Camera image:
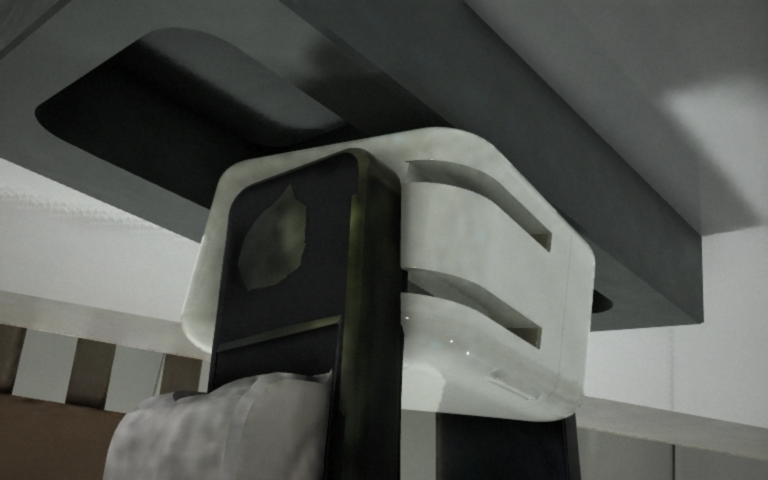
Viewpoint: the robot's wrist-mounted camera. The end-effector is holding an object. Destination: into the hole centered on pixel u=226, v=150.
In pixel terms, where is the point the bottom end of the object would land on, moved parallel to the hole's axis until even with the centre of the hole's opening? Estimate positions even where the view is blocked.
(417, 175)
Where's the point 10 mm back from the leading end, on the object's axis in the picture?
(403, 263)
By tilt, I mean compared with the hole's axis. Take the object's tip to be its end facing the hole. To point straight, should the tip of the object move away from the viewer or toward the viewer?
away
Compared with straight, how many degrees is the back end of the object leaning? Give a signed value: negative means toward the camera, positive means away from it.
+2.5°
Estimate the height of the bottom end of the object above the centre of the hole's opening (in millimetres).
4 mm
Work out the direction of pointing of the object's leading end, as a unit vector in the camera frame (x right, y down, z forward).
[0.18, -0.93, 0.33]
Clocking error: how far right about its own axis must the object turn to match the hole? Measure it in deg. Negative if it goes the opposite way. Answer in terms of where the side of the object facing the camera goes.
-7.2
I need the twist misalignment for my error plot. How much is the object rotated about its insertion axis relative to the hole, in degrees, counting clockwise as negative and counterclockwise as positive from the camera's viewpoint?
-7.2°
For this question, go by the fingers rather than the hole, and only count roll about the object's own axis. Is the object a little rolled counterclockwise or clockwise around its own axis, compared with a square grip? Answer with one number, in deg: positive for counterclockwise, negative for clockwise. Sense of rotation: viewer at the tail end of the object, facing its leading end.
0.5
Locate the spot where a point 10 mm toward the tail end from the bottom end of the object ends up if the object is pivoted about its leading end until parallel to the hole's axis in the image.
(405, 263)
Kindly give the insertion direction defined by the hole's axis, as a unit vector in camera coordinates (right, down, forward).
[0.14, -0.92, 0.37]
